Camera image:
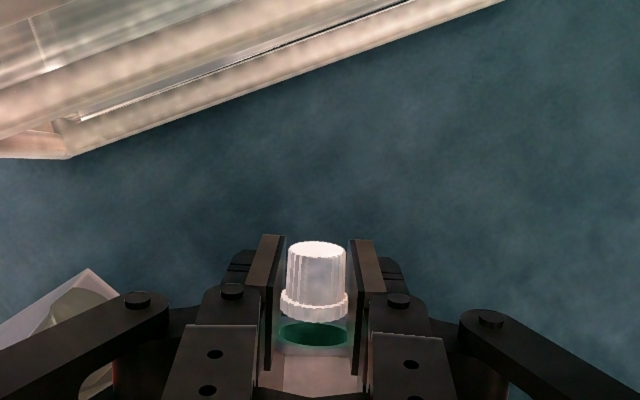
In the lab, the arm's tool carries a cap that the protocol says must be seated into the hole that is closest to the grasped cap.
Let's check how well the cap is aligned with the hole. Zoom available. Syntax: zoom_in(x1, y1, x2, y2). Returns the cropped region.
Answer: zoom_in(240, 210, 430, 400)
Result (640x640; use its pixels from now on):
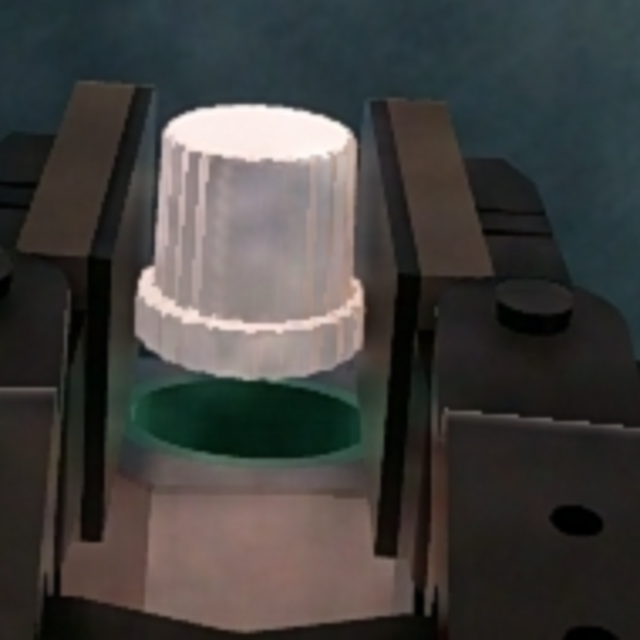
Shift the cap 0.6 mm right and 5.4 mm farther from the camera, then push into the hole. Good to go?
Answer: No. Tilt the cap's tail end 8° farther from the camera, pivoting on its leading end. Then make that move, and push it straight in.
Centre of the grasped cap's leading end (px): (249, 332)
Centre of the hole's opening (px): (250, 417)
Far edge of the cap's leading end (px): (252, 288)
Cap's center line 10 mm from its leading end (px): (255, 218)
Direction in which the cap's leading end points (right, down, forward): [-0.05, 0.98, 0.20]
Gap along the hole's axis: 8.9 mm
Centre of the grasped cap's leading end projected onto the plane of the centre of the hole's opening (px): (242, 437)
